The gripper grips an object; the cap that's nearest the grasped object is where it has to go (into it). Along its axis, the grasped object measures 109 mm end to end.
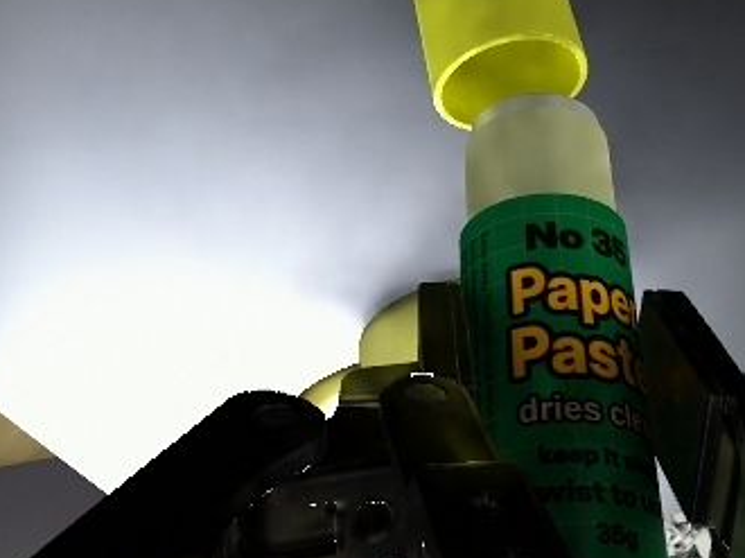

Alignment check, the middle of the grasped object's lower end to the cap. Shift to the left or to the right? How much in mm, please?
2.1 mm left
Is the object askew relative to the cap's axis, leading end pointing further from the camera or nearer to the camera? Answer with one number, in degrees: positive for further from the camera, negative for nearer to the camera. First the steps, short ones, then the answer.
If it were straight, the object would be seen about 58° from end-on
It's seen about 52° from end-on
Its tail end leans 58 - 52 = 6° nearer to the camera, so its leading end points further from the camera
Answer: 6
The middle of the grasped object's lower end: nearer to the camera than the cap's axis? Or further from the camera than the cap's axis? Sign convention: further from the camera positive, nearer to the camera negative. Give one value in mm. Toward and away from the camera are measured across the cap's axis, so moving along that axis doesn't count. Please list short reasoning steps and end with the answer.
Leading end at [533, 132], cap at [510, 86]
Gap along the axis ≈ 9.6 mm
Pushed straight in, it lands at [523, 92]
Its miss has a component of 9.3 px further from the camera
Scale that way ≈ 2.92 px/mm
Offset = 9.3 / 2.92 = 3.2 mm
Answer: 3.2
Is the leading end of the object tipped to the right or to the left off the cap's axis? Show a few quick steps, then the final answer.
Leading end at [533, 132]
50 mm back along its center line: [551, 368]
If it were straight, that would be at [596, 373]
The difference has a component of 41.7 px to the left
At about 6.01 px/mm, that's 41.7 / 6.01 = 6.9 mm
Its tail end leans asin(6.9 / 50) = 8° that way, so its leading end points to the right
Answer: right
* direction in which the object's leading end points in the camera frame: [0.03, -0.86, 0.52]
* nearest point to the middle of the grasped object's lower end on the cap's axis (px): [520, 126]
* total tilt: 10 deg
